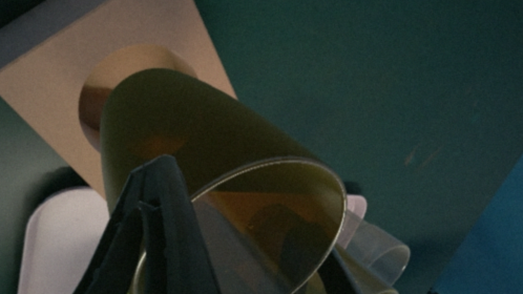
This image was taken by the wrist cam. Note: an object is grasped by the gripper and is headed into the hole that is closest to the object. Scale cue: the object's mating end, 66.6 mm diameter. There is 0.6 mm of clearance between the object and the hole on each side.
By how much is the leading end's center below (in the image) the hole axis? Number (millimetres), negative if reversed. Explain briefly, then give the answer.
Leading end at x=154, y=117, hole at x=144, y=108
Gap along the axis ≈ 18.2 mm
Pushed straight in, it lands at x=142, y=103
Its miss has a component of 5.4 px toward the top of the picture
Scale that way ≈ 1.74 px/mm
Offset = 5.4 / 1.74 = 3.1 mm
Answer: -3.1

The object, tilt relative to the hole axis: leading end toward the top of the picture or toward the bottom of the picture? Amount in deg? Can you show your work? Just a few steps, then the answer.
Leading end at x=154, y=117
50 mm back along its center line: x=192, y=173
If it were straight, that would be at x=197, y=167
The difference has a component of 5.2 px toward the bottom of the picture
At about 2.04 px/mm, that's 5.2 / 2.04 = 2.5 mm
Its rear end leans asin(2.5 / 50) = 3° that way, so its leading end points toward the top of the picture
Answer: up, 3°

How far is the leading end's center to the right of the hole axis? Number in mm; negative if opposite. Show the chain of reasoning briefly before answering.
Leading end at x=154, y=117, hole at x=144, y=108
Gap along the axis ≈ 18.2 mm
Pushed straight in, it lands at x=142, y=103
Its miss has a component of 1.8 px to the left
Scale that way ≈ 1.85 px/mm
Offset = 1.8 / 1.85 = 1.0 mm
Answer: -1.0

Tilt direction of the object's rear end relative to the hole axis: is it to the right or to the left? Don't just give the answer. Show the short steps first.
Leading end at x=154, y=117
50 mm back along its center line: x=192, y=173
If it were straight, that would be at x=197, y=167
The difference has a component of 5.4 px to the left
At about 2.35 px/mm, that's 5.4 / 2.35 = 2.3 mm
Its rear end leans asin(2.3 / 50) = 3° that way, so its leading end points to the right
Answer: left

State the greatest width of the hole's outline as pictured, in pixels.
128 px

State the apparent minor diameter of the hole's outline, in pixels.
115 px

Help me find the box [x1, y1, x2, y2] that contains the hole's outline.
[78, 43, 201, 164]

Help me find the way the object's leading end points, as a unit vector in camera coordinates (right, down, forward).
[-0.44, -0.56, 0.70]

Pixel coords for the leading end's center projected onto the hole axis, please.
x=156, y=122
